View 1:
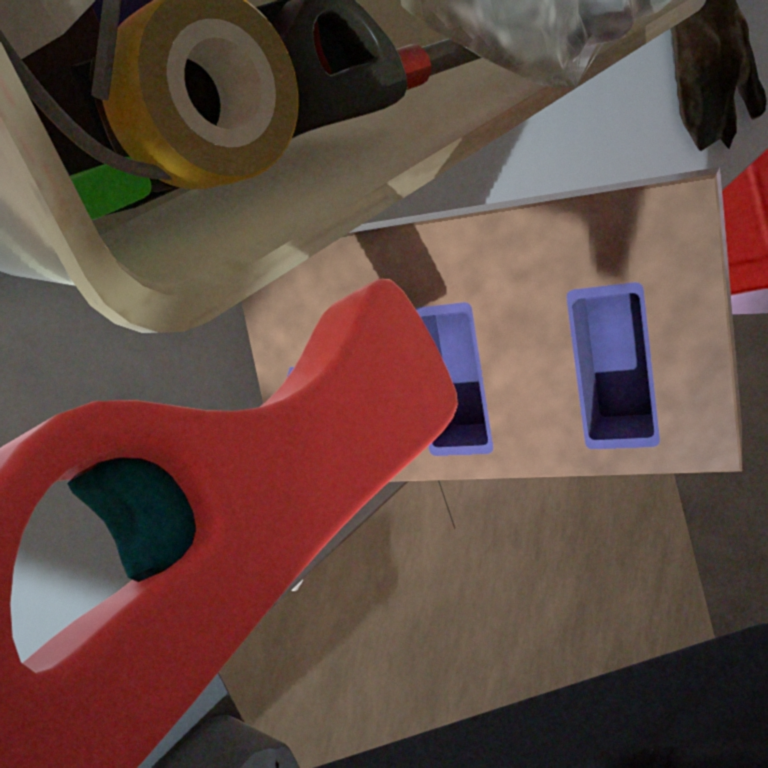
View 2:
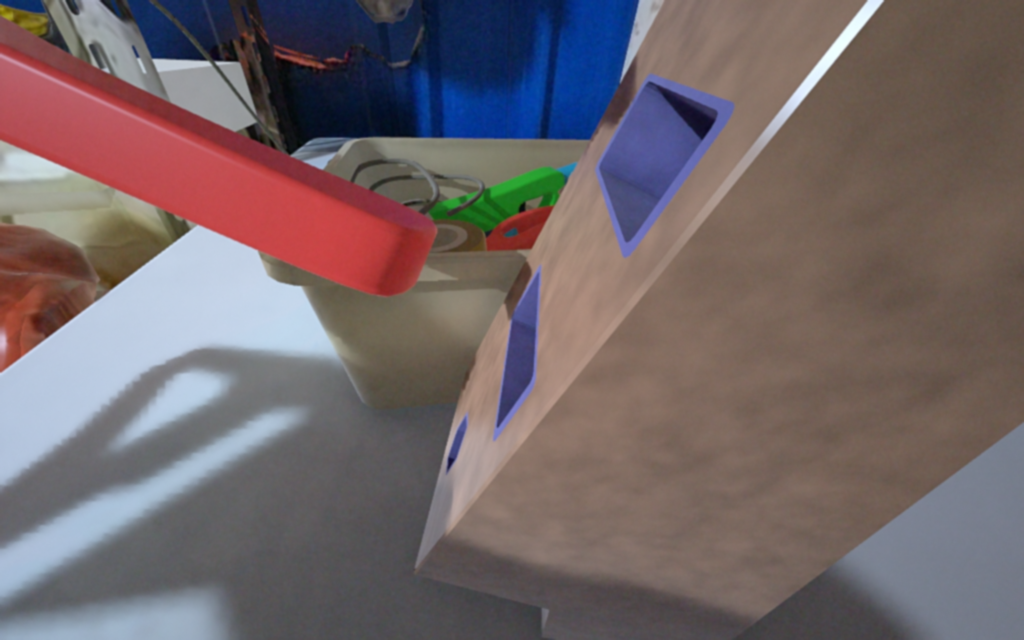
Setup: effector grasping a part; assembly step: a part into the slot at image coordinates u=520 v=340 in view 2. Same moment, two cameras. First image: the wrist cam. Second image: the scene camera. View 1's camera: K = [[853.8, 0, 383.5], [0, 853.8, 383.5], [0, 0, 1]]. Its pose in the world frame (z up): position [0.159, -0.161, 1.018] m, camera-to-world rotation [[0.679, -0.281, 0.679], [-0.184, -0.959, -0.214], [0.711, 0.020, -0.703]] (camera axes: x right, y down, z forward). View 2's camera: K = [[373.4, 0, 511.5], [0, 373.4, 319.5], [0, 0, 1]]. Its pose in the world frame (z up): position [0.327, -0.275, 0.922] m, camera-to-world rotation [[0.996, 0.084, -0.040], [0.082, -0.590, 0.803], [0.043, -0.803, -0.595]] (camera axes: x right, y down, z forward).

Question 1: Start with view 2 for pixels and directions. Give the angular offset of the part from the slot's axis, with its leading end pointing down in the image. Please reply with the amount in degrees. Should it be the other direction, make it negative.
1

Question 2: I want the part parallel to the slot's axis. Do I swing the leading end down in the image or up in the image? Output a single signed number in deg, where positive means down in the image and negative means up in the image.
-1

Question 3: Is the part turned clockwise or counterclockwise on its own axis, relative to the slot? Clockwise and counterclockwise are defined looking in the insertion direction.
counterclockwise

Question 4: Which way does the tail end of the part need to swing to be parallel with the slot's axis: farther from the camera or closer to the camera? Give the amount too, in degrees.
farther, 1°

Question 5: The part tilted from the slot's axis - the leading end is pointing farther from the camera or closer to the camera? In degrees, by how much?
farther, 1°

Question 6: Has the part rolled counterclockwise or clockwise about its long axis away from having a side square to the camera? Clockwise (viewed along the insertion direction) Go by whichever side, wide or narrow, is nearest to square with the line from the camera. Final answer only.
clockwise

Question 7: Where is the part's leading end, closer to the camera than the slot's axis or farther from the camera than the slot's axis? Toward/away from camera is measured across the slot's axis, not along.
farther

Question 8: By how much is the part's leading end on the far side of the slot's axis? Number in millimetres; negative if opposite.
12.3
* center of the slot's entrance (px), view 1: (449, 381)
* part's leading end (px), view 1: (407, 349)
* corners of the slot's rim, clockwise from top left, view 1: (410, 317), (468, 311), (489, 445), (432, 447)
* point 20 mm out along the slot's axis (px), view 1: (425, 403)
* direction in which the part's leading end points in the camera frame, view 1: [0.34, -0.28, 0.90]
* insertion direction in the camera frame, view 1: [0.37, -0.27, 0.89]
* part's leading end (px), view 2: (425, 259)
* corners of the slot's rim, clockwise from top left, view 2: (539, 269), (533, 378), (495, 431), (512, 317)
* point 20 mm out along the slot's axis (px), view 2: (432, 305)
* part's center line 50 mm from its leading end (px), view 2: (198, 159)
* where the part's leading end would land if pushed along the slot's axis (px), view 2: (524, 301)
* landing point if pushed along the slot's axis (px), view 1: (440, 326)

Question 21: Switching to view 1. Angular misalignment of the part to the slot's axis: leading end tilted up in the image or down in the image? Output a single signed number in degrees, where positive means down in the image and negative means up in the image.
0
